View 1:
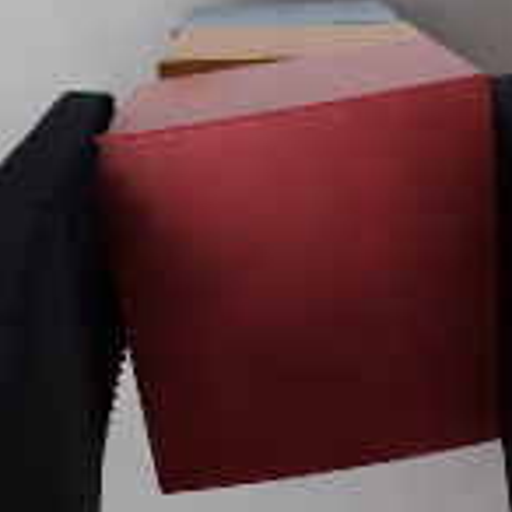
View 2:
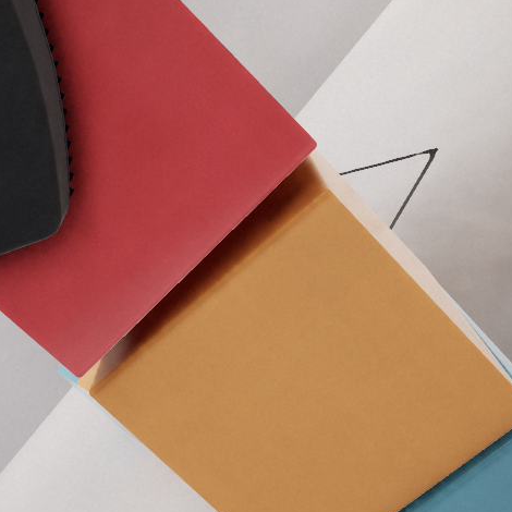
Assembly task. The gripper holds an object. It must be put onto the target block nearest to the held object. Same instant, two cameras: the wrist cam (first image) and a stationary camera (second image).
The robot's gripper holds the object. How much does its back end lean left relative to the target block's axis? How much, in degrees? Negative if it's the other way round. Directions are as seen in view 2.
0.9
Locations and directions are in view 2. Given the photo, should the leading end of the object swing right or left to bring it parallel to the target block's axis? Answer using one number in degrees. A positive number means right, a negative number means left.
-0.9
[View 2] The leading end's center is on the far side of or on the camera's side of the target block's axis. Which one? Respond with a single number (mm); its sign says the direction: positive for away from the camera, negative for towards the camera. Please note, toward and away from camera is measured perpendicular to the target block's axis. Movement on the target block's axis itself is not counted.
-0.2
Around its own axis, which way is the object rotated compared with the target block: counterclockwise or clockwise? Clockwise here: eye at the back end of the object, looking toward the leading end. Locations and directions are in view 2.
Counterclockwise
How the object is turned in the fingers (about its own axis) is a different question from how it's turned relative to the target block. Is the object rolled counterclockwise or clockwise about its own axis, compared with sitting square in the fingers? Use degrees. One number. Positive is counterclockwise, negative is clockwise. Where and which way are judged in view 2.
8.4
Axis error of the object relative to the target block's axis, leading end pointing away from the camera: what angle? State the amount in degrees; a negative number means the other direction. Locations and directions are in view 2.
-0.5
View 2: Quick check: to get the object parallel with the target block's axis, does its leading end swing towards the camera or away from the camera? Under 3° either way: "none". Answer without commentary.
none
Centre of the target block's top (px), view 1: (305, 197)
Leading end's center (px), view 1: (304, 202)
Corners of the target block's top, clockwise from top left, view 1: (154, 58), (449, 49), (448, 322), (166, 332)
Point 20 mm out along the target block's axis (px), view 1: (311, 241)
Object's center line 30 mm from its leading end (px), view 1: (315, 271)
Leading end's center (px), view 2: (193, 220)
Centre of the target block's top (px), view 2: (206, 232)
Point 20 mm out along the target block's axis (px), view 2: (114, 140)
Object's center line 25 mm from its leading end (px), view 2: (73, 103)
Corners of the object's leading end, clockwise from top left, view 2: (114, 266), (266, 117), (320, 145), (78, 382)
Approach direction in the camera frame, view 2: [0.68, 0.72, 0.15]
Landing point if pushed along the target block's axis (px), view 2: (206, 233)
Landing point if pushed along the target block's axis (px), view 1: (304, 197)
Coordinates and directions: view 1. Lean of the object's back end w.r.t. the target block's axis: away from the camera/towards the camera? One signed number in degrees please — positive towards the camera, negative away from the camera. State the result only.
1.0
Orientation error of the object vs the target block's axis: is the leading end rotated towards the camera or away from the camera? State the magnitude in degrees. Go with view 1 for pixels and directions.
Away, 1.0°
